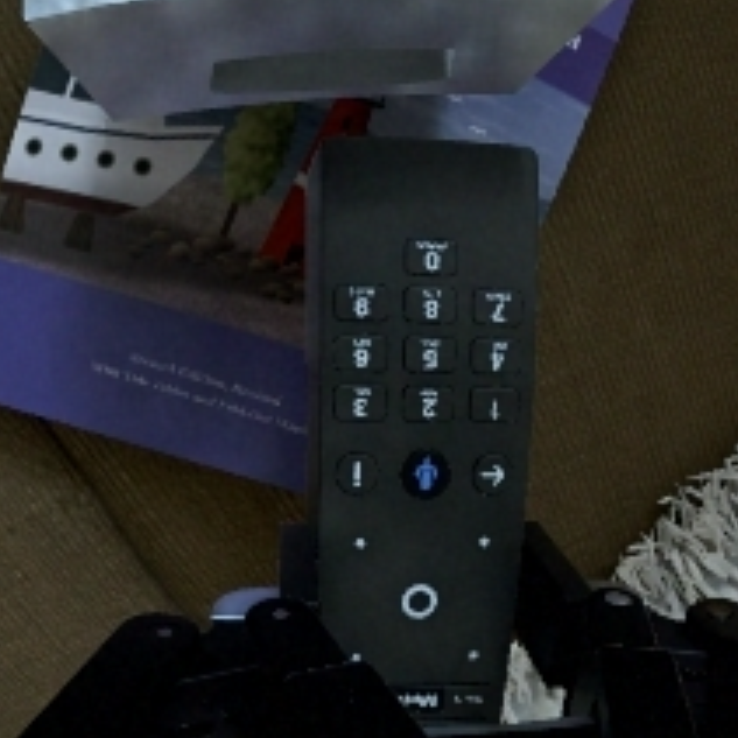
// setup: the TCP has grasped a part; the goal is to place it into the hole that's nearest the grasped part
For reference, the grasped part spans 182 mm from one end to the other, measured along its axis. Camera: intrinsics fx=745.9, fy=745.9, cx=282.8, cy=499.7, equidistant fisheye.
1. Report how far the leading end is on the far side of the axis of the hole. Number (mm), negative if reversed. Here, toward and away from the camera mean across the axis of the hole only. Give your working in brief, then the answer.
Leading end at [422, 146], hole at [332, 71]
Gap along the axis ≈ 14.6 mm
Pushed straight in, it lands at [414, 81]
Its miss has a component of 16.6 px further from the camera
Scale that way ≈ 1.53 px/mm
Offset = 16.6 / 1.53 = 10.8 mm
Final answer: 10.8
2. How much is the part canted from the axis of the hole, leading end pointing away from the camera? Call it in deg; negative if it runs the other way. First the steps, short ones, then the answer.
If it were straight, the part would be seen about 77° from end-on
It's seen about 77° from end-on
Its rear end leans 77 - 77 = 0°
Final answer: 0
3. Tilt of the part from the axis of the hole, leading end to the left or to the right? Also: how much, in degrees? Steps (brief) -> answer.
Leading end at [422, 146]
50 mm back along its center line: [421, 383]
If it were straight, that would be at [442, 383]
The difference has a component of 21.4 px to the left
At about 4.79 px/mm, that's 21.4 / 4.79 = 4.5 mm
Its rear end leans asin(4.5 / 50) = 5° that way, so its leading end points to the right
Final answer: Right, 5°
